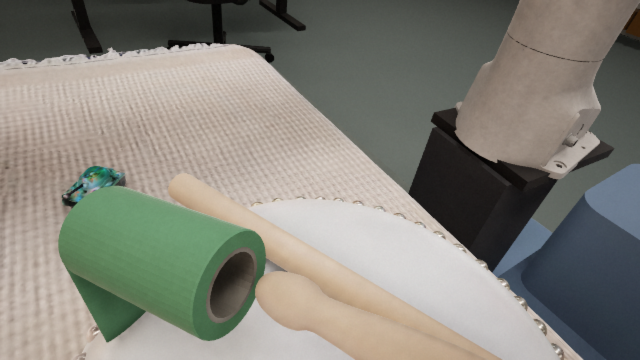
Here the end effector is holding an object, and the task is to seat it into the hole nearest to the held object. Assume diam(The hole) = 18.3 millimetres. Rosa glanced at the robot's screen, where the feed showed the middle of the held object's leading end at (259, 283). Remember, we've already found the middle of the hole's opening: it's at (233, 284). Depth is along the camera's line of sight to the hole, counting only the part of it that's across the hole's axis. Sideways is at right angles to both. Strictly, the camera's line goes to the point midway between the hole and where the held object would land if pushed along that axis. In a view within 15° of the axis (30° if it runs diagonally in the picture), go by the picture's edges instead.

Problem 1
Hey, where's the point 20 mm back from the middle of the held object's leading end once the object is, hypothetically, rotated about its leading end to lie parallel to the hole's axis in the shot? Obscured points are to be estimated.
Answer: (325, 310)
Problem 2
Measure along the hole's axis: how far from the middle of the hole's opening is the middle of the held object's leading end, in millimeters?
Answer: 6.0 mm
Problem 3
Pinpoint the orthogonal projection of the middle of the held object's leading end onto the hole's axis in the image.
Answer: (251, 292)
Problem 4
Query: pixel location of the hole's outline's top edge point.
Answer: (248, 252)
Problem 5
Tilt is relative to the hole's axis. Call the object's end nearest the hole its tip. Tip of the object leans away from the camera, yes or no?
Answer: No
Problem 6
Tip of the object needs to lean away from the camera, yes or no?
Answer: Yes
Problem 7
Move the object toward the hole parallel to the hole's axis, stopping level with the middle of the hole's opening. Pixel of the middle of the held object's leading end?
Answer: (241, 276)
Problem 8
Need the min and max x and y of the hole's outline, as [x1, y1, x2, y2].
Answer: [210, 251, 254, 318]
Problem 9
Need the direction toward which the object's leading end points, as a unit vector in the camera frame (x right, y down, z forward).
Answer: [-0.89, -0.35, 0.29]
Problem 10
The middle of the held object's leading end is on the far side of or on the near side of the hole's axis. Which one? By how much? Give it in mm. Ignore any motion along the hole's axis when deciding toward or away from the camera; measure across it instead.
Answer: far side, 1.7 mm
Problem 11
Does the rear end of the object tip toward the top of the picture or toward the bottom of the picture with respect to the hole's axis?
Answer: down
